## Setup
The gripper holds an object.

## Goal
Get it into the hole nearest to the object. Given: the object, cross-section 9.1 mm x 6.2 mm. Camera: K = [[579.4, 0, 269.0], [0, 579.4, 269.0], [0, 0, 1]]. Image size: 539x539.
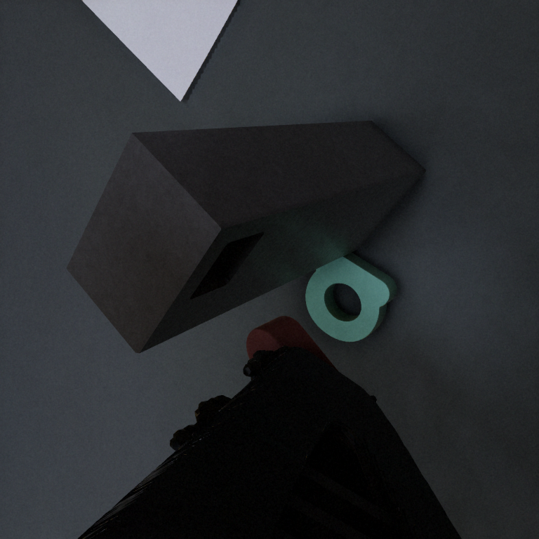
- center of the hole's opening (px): (227, 265)
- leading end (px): (261, 327)
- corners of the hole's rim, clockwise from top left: (227, 243), (265, 230), (227, 284), (188, 300)
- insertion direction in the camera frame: [-0.67, -0.70, 0.25]
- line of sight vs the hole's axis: 73°
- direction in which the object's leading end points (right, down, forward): [-0.60, -0.72, 0.35]
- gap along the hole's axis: 11.5 mm
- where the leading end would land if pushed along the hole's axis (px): (215, 276)

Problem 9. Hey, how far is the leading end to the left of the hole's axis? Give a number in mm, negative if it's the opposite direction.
+2.6

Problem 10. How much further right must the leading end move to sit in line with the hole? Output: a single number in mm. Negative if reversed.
+2.6

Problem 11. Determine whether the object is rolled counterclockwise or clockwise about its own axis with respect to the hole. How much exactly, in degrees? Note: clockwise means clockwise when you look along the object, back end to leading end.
counterclockwise, 14°

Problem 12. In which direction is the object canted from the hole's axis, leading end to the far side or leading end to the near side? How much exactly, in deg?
far side, 6°

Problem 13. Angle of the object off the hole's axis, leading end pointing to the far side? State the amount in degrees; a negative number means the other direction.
+6

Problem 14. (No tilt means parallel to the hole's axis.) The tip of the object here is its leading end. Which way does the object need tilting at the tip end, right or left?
Left

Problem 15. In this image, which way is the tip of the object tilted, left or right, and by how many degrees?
Right, 4 degrees
